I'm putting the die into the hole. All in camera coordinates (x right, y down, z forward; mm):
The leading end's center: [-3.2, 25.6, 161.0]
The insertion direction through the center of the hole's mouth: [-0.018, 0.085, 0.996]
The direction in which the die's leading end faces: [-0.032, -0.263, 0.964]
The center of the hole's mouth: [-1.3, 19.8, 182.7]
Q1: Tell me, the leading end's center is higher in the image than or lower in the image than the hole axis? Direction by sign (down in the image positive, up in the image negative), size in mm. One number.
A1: 7.7
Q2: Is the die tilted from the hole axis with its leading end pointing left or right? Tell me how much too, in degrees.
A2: left, 0.9°
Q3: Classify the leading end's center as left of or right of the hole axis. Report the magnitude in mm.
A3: left, 2.3 mm
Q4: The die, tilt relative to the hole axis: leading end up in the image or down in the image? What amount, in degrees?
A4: up, 20.1°
